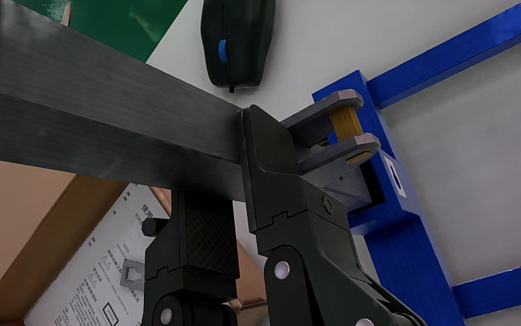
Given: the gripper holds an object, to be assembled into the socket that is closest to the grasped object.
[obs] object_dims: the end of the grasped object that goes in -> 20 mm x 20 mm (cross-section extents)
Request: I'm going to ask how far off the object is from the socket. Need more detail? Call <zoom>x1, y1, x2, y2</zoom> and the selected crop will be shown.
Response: <zoom>280, 140, 400, 260</zoom>
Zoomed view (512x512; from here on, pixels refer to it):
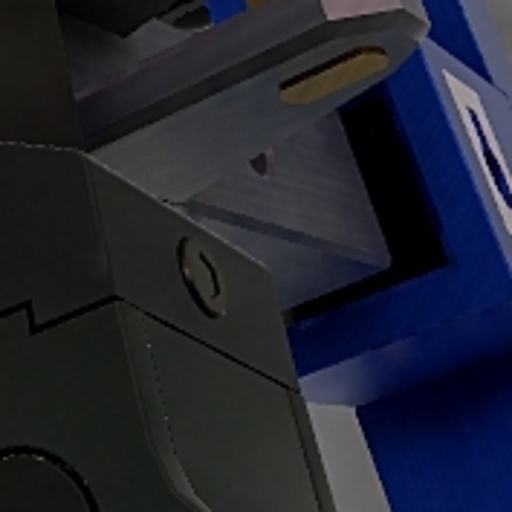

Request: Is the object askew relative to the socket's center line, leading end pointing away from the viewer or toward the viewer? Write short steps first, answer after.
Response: If it were straight, the object would be seen about 20° from end-on
It's seen about 24° from end-on
Its back end leans 24 - 20 = 4° away from the viewer, so its leading end points toward the viewer
Answer: toward

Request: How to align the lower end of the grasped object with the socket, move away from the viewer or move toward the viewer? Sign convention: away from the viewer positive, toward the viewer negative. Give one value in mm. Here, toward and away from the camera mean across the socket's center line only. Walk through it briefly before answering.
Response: Leading end at (282, 215), socket at (327, 210)
Gap along the axis ≈ 4.5 mm
Pushed straight in, it lands at (295, 219)
Its miss has a component of 26.3 px away from the viewer
Scale that way ≈ 8.71 px/mm
Offset = 26.3 / 8.71 = 3.0 mm
Answer: -3.0
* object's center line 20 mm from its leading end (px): (204, 191)
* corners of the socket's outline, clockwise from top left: (210, 159), (382, 85), (453, 266), (272, 335)
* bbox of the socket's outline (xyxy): [210, 85, 453, 335]
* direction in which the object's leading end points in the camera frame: [0.55, 0.17, 0.82]
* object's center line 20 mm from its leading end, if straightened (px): (216, 191)
